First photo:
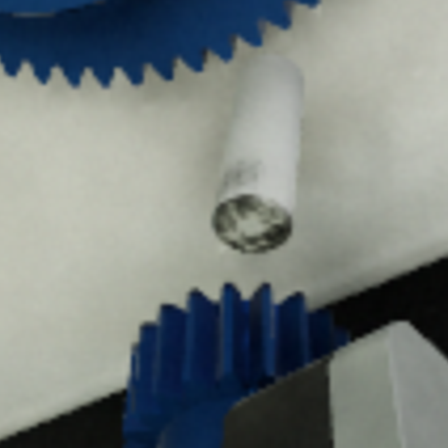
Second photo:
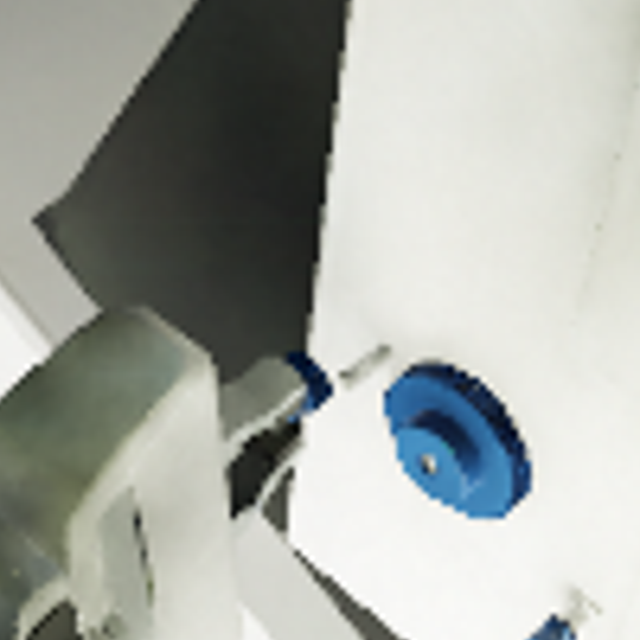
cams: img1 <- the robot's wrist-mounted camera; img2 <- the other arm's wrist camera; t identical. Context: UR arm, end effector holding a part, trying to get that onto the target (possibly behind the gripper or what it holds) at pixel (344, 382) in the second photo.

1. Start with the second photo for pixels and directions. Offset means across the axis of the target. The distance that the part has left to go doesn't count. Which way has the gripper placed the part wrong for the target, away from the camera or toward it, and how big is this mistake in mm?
Toward the camera, 2 mm.
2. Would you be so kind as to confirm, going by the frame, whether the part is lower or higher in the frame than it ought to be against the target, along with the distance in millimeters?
Higher, 9 mm
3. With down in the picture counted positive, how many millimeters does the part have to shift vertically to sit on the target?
9 mm
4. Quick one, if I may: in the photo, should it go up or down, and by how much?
Down, 9 mm
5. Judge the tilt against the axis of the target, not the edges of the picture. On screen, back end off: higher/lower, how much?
Lower, 5°
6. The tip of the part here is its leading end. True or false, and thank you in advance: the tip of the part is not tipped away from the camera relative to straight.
True
